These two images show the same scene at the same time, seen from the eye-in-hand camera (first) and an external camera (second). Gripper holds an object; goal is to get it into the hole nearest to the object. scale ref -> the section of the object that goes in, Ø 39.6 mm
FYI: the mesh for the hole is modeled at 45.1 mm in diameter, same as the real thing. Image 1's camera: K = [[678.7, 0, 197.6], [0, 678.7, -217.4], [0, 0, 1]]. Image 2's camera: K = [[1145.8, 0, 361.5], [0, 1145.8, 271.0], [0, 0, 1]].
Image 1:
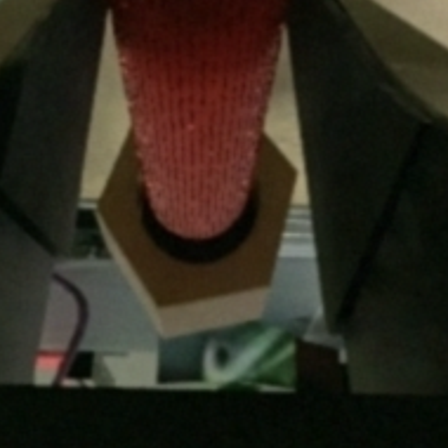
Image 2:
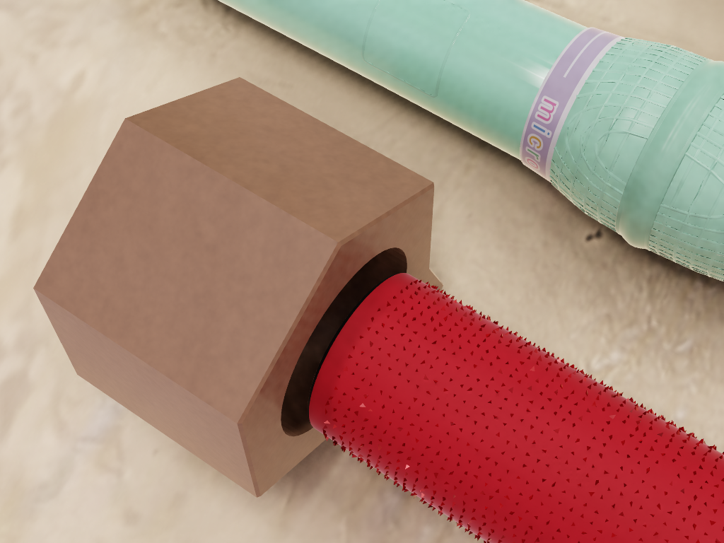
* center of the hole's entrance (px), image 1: (198, 189)
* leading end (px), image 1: (197, 178)
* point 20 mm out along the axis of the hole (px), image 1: (198, 170)
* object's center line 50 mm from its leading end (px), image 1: (197, 133)
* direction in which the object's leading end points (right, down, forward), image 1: [0.00, 0.70, 0.71]
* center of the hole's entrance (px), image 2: (346, 343)
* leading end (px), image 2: (360, 350)
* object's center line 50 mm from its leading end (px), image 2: (567, 477)
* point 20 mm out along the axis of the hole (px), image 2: (427, 392)
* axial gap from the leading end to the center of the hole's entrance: 2.4 mm
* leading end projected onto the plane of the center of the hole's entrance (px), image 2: (350, 344)
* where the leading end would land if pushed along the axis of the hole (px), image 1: (197, 180)
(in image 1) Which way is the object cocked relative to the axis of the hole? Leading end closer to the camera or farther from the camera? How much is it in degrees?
farther, 2.8°
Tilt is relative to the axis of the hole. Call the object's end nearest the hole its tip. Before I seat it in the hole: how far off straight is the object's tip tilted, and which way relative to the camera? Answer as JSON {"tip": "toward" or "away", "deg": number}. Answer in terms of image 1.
{"tip": "away", "deg": 2.8}
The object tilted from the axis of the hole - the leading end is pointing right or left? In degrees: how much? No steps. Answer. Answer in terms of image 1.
left, 0.2°
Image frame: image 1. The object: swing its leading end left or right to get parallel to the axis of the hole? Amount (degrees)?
right, 0.2°
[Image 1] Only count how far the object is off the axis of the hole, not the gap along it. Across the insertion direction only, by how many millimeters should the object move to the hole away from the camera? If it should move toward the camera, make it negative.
-3.0 mm
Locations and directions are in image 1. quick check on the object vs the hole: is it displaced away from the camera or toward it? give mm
away from the camera, 3.0 mm
